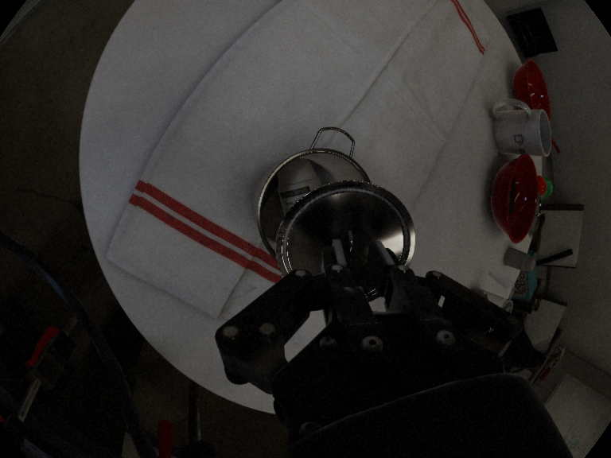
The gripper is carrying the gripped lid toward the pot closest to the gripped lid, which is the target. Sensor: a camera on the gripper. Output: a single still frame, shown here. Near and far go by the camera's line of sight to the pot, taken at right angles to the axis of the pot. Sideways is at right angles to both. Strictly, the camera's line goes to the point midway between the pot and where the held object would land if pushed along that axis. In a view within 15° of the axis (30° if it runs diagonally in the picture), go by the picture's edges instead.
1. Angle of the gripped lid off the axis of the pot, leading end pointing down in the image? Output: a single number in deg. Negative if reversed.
-18
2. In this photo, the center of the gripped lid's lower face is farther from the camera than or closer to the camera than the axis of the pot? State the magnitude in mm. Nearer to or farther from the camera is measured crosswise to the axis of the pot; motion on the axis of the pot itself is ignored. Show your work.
Leading end at x=347, y=249, pot at x=322, y=213
Gap along the axis ≈ 20.4 mm
Pushed straight on, it lands at x=334, y=242
Its miss has a component of 24.6 px farther from the camera
Scale that way ≈ 1.17 px/mm
Offset = 24.6 / 1.17 = 21.0 mm
Answer: 21.0 mm farther
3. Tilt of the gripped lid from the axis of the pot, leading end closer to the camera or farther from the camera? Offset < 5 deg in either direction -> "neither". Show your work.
Leading end at x=347, y=249
10 mm back along its center line: x=349, y=256
If it were straight, that would be at x=354, y=254
The difference has a component of 2.5 px closer to the camera
At about 1.22 px/mm, that's 2.5 / 1.22 = 2.0 mm
Its back end leans asin(2.0 / 10) = 12° that way, so its leading end points farther from the camera
Answer: farther
